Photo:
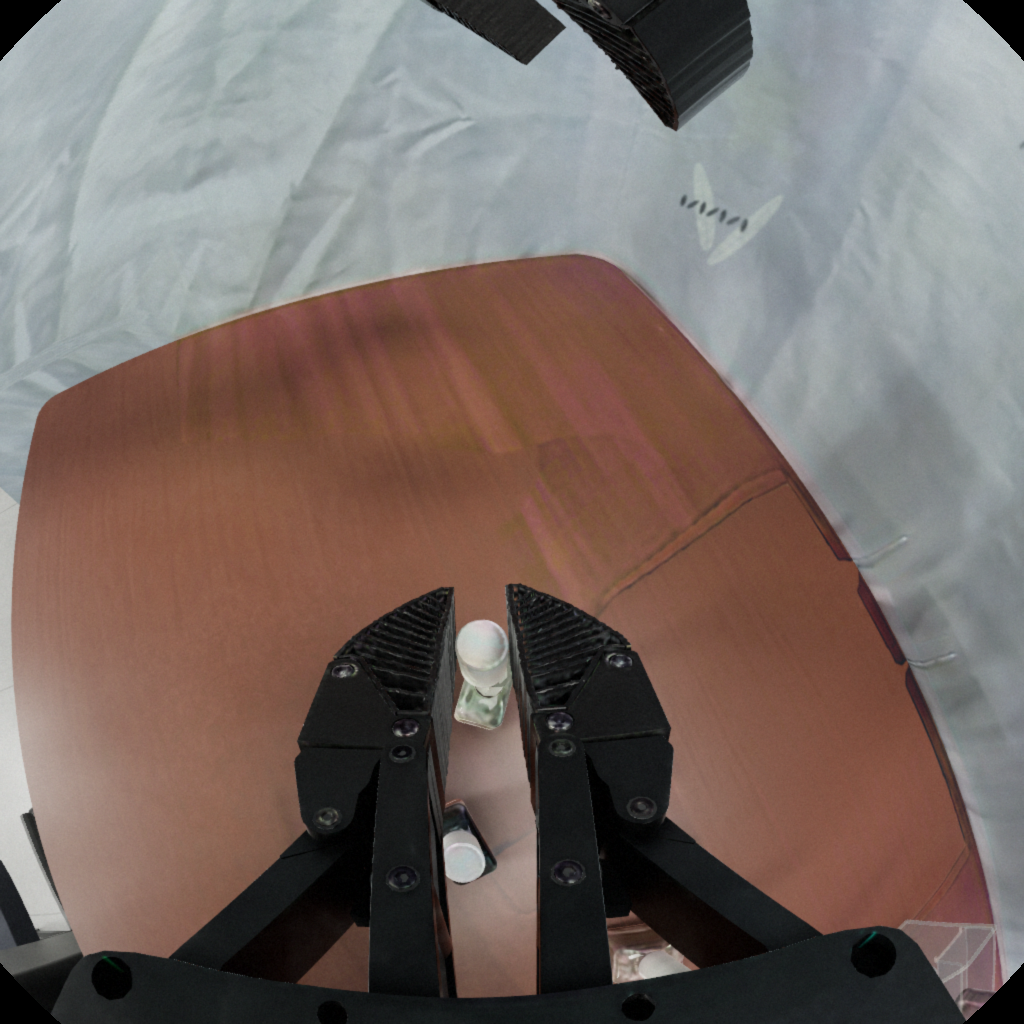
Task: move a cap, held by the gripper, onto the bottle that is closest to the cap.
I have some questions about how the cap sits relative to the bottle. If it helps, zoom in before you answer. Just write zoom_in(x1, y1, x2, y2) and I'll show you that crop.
zoom_in(430, 600, 540, 710)
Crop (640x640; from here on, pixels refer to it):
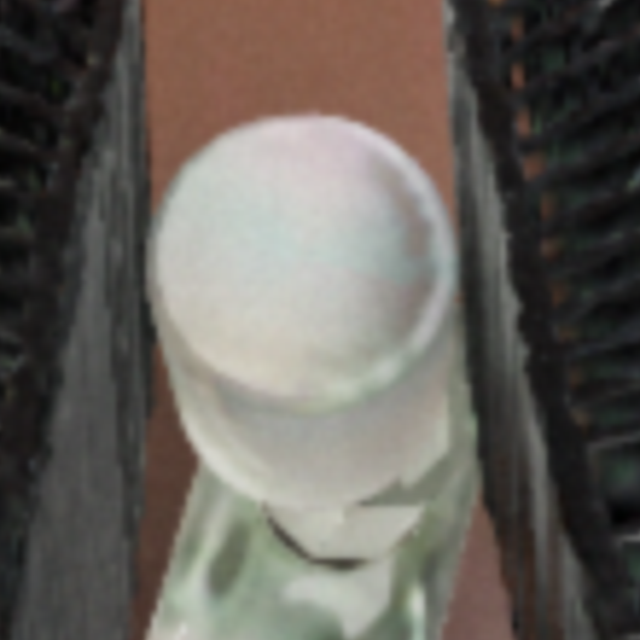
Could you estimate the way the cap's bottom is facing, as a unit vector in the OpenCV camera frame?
[-0.04, 0.51, 0.86]
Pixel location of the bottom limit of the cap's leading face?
x=307, y=511
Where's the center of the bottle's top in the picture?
x=383, y=422
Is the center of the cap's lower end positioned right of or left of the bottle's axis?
Left
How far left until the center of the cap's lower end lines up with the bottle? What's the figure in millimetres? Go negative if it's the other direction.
-6.0
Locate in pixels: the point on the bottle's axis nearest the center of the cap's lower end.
x=408, y=381
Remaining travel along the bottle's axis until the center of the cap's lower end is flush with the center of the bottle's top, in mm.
Unclear when looking along the axis: about 9 to 28 mm. A side view would help.
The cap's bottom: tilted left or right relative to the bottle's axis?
Right
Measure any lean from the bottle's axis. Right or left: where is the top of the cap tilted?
left
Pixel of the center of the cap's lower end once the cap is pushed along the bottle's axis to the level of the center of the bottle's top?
x=291, y=420
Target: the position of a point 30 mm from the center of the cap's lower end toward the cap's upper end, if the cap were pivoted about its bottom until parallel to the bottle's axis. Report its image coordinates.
x=360, y=267
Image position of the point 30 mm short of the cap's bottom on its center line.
x=301, y=257
